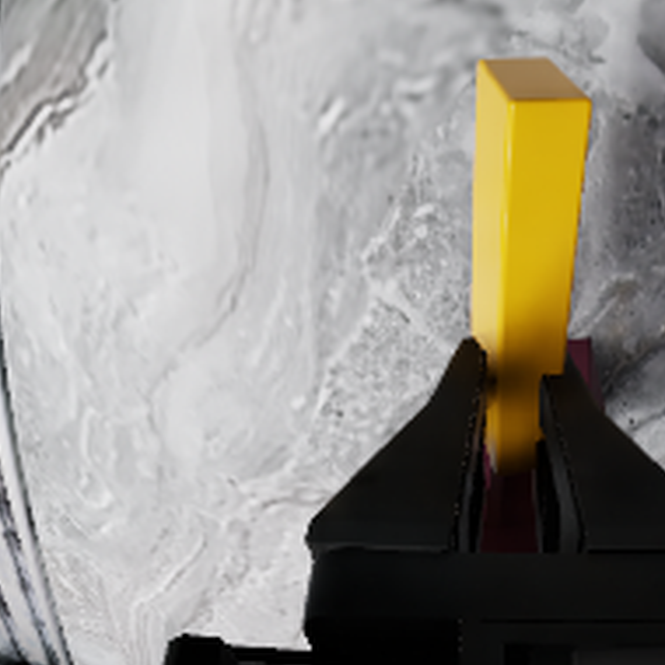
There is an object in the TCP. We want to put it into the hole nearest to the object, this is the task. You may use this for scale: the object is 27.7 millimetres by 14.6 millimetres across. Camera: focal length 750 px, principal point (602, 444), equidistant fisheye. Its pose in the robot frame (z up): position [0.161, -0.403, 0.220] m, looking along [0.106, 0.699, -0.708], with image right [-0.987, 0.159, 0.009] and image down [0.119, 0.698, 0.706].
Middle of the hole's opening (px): (524, 477)
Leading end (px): (511, 434)
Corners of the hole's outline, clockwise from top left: (494, 438), (562, 429), (559, 522), (483, 530)
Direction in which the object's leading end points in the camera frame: [-0.11, 0.71, 0.70]
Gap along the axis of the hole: 15.2 mm
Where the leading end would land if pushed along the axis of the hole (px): (525, 475)
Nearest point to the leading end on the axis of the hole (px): (510, 436)
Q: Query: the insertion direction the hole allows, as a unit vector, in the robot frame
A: [0.00, 1.00, 0.00]
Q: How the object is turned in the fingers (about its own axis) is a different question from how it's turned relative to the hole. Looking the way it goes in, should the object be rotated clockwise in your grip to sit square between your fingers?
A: Yes
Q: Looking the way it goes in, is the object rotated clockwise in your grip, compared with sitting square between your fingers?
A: No
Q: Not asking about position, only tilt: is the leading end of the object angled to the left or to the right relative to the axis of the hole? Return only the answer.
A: Left
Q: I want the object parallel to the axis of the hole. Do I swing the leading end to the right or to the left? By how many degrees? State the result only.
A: Right, 15°
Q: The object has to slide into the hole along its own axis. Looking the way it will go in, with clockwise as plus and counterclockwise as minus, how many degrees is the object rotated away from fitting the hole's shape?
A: -18°
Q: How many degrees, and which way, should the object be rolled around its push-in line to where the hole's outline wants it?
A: 18° clockwise.
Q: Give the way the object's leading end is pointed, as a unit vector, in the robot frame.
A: [0.27, 0.96, 0.01]
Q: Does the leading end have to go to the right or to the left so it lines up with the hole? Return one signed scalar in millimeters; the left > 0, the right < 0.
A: +0.5
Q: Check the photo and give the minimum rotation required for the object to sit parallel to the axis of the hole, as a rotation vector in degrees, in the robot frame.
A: [0, 0, 15]
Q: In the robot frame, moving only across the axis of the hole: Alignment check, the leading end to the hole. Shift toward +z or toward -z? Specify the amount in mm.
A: +z, 0.6 mm
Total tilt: 15°
